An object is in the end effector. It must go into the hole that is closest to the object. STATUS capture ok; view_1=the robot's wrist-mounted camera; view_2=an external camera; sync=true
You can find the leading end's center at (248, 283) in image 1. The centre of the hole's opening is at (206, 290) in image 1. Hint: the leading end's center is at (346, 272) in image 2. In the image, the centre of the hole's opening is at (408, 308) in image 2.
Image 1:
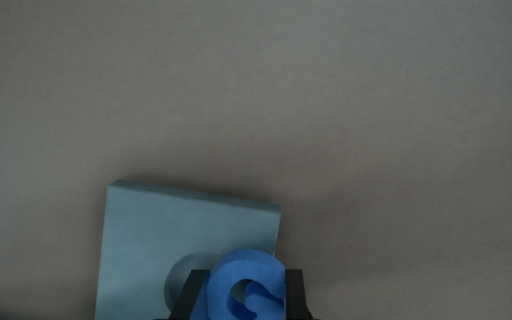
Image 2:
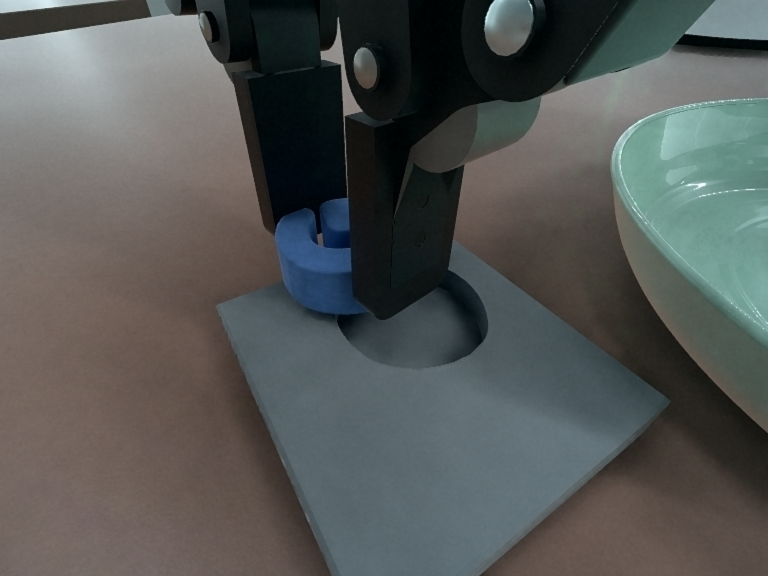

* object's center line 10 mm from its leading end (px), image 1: (246, 295)
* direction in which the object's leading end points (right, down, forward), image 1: [0.05, -0.17, 0.98]
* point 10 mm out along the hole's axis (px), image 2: (410, 275)
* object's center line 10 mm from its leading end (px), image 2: (343, 237)
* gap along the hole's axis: 2.4 mm
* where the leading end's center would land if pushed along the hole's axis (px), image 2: (346, 279)
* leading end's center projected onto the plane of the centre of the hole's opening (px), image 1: (248, 280)

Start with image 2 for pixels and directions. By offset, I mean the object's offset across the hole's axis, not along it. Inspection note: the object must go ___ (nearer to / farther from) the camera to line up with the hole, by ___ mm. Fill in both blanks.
Nearer to, 10.7 mm

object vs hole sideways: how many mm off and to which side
14.9 mm, left

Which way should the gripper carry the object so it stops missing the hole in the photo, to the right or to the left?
It should carry it to the right.

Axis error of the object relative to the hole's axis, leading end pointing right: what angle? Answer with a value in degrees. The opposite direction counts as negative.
0

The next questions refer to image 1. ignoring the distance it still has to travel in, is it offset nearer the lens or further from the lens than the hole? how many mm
nearer the lens, 9.3 mm
